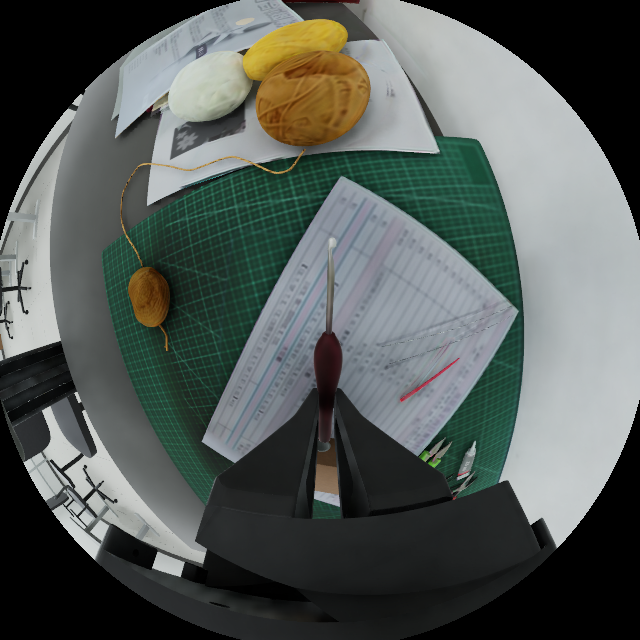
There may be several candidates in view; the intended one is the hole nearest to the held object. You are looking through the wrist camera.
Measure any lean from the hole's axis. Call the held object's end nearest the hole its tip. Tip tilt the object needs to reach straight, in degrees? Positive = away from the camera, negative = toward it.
-12°
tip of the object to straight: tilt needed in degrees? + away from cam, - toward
-12°
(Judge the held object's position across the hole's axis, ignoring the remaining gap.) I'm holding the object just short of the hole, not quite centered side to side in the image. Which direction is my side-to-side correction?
Leftward.
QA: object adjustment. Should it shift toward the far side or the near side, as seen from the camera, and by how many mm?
Near side, 2 mm
